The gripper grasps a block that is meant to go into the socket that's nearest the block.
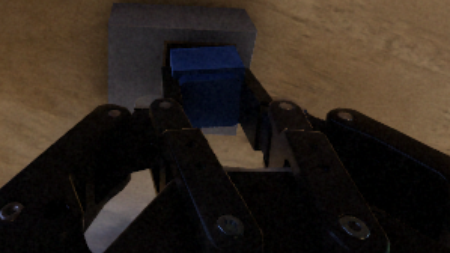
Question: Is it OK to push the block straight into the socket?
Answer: No. Roll the block 6° clockwise, as seen from its rear end. Shift the block 2.7 mm to the left and 2.2 mm further from the camera. Then push it straight in.
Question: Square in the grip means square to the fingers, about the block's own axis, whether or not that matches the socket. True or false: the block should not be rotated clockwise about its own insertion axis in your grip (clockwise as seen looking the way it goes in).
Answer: False
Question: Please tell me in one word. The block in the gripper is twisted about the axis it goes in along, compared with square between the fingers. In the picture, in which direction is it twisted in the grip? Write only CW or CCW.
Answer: CCW
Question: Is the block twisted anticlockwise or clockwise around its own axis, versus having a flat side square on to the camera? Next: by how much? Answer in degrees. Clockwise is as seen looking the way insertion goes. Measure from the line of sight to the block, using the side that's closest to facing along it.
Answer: 12° clockwise
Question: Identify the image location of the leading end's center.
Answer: (202, 74)
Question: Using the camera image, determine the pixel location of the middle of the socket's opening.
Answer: (196, 71)
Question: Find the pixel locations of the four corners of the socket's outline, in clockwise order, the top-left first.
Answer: (167, 43), (232, 46), (223, 98), (162, 95)
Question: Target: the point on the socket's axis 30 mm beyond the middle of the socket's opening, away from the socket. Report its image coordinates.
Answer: (204, 111)
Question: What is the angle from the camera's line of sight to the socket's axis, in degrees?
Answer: 36
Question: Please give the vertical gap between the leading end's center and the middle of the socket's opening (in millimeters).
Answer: 5.9
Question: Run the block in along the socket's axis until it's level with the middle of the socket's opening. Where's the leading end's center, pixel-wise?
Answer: (200, 67)
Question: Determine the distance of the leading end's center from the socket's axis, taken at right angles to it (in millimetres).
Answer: 3.5
